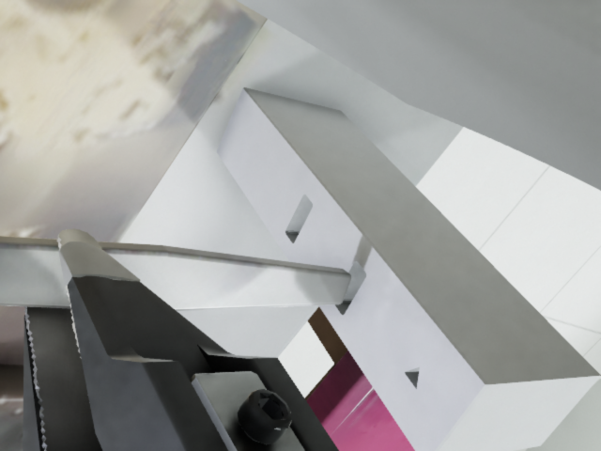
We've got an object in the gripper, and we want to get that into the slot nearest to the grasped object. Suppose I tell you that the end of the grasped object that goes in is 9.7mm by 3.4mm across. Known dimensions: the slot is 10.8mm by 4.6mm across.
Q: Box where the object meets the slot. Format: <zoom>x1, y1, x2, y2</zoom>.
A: <zoom>200, 160, 440, 400</zoom>
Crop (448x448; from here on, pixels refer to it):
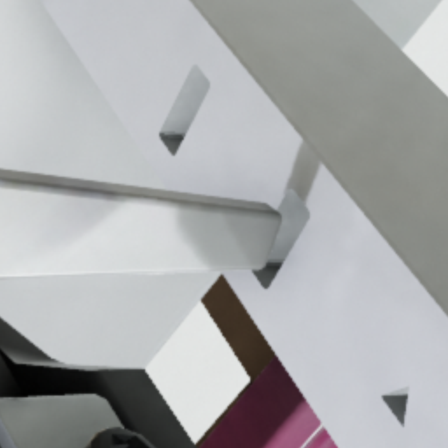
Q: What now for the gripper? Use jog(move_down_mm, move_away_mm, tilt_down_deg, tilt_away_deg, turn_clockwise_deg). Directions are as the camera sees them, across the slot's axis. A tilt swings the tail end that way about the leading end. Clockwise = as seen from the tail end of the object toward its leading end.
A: jog(0.3, 0.2, 0, 0, 15)
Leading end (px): (268, 236)
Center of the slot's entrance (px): (278, 239)
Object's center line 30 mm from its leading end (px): (15, 223)
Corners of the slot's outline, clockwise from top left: (290, 185), (312, 214), (266, 292), (246, 263)
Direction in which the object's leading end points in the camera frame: [0.81, 0.09, 0.59]
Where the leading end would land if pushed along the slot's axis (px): (279, 236)
